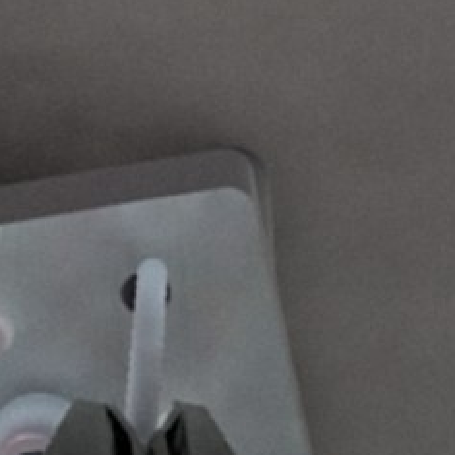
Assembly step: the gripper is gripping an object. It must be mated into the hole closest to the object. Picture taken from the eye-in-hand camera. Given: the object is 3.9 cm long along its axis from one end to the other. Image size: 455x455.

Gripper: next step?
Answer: Move the object 4.9 mm farther from the camera. Then slide it straight in.
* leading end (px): [152, 269]
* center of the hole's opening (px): [145, 293]
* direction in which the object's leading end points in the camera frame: [-0.03, -0.35, 0.94]
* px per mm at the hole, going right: 8.5
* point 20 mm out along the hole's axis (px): [140, 400]
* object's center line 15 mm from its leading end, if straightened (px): [148, 347]
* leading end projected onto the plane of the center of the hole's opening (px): [152, 258]
